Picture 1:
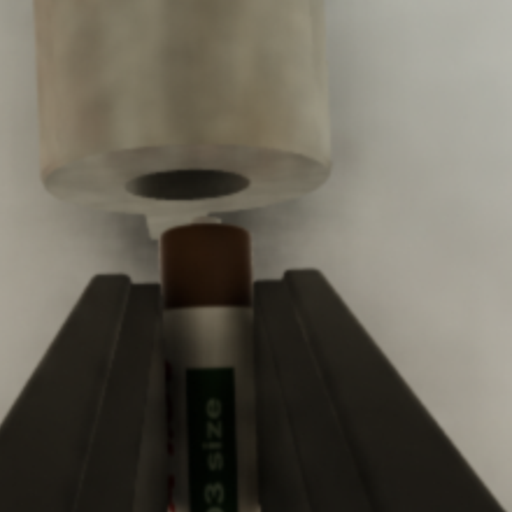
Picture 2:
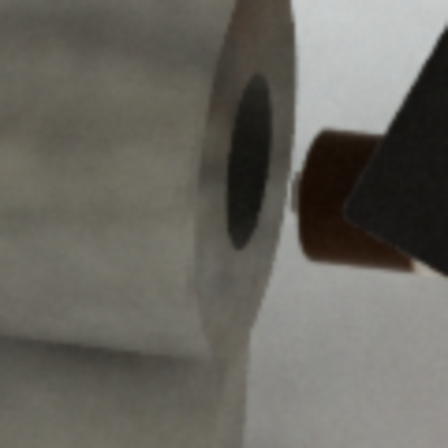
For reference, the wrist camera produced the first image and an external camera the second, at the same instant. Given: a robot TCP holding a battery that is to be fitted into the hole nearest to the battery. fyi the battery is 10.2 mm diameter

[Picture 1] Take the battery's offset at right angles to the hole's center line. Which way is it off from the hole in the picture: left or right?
Right
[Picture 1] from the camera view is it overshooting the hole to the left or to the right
to the right
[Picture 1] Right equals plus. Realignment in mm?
-2 mm
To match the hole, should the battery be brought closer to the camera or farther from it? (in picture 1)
Closer
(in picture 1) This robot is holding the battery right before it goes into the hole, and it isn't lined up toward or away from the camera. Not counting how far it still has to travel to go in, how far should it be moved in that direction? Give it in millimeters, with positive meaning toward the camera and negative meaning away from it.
+3 mm
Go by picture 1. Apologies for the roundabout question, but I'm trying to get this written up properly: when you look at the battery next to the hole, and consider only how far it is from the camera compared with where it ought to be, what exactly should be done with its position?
Move it closer to the camera
